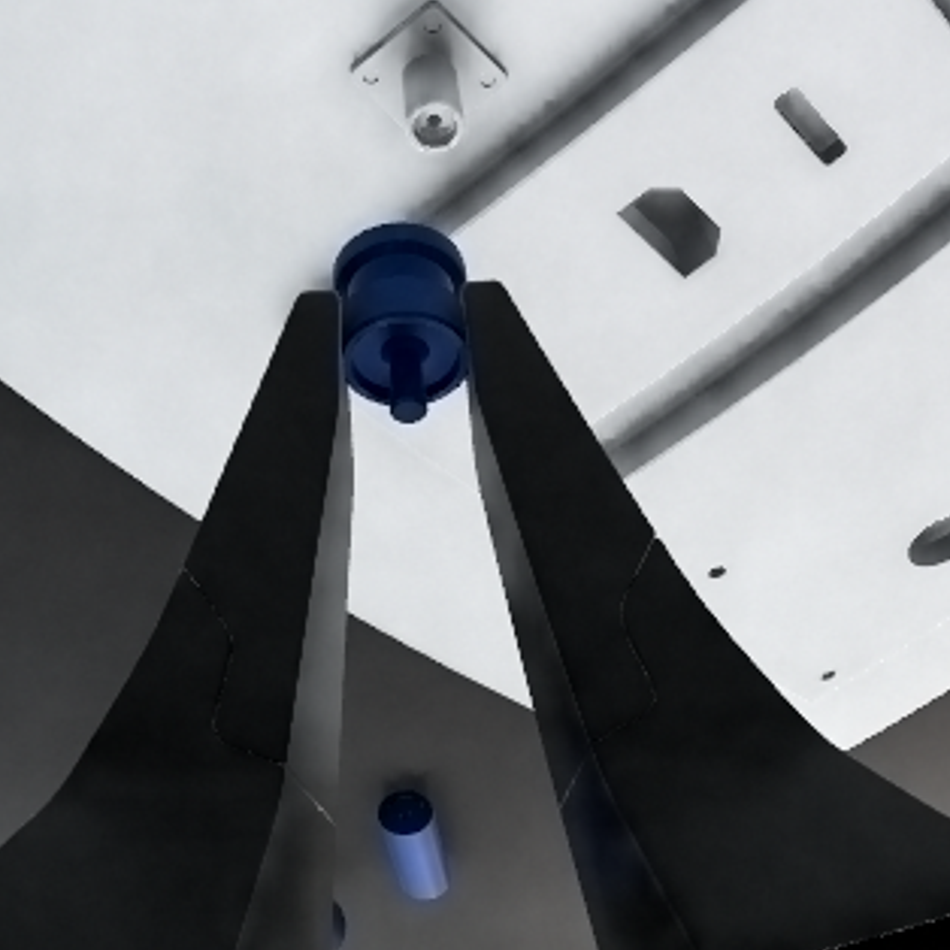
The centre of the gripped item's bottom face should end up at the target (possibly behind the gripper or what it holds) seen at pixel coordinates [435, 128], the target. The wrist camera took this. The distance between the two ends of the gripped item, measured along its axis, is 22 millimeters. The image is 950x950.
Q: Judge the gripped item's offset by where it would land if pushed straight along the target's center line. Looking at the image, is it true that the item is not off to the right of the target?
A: Yes
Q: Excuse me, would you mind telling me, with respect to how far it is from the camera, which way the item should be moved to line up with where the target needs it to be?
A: Farther from the camera
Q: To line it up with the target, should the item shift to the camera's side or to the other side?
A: the other side
